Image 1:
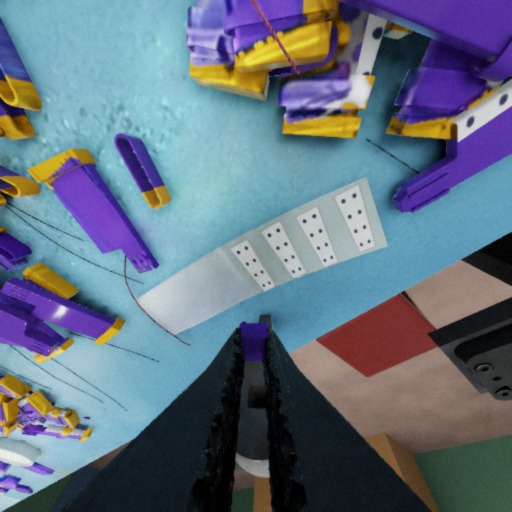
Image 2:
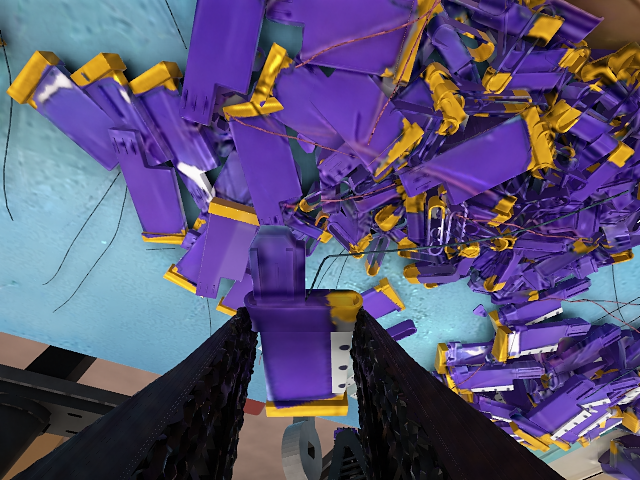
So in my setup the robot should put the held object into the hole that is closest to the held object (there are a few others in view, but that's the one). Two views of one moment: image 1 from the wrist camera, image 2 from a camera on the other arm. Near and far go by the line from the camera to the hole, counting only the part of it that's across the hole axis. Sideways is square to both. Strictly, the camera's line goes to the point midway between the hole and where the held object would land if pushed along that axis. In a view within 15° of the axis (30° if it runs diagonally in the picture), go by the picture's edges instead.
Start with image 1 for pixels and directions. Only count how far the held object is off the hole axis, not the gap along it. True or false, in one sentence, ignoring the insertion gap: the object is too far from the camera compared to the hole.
True, it is too far from the camera.

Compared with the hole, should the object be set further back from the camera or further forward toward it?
Further forward

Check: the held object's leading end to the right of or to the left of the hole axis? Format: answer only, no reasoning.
right

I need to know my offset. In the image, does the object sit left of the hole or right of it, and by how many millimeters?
Right of it, 2.6 mm

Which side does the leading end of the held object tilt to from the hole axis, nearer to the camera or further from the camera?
further

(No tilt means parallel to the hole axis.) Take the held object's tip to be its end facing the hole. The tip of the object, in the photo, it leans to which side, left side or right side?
left

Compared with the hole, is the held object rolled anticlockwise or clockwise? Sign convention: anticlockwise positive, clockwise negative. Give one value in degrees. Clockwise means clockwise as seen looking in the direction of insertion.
+3.2
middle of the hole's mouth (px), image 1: [260, 396]
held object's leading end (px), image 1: [254, 354]
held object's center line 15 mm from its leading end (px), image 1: [254, 339]
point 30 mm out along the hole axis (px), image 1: [251, 363]
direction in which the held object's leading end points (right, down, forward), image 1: [0.00, 0.80, 0.59]
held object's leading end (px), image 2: [334, 435]
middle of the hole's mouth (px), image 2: [311, 450]
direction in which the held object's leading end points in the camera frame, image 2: [-0.95, 0.16, 0.26]
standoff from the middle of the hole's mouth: 26.2 mm
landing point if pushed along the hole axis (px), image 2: [311, 441]
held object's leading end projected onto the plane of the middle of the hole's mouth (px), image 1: [261, 382]
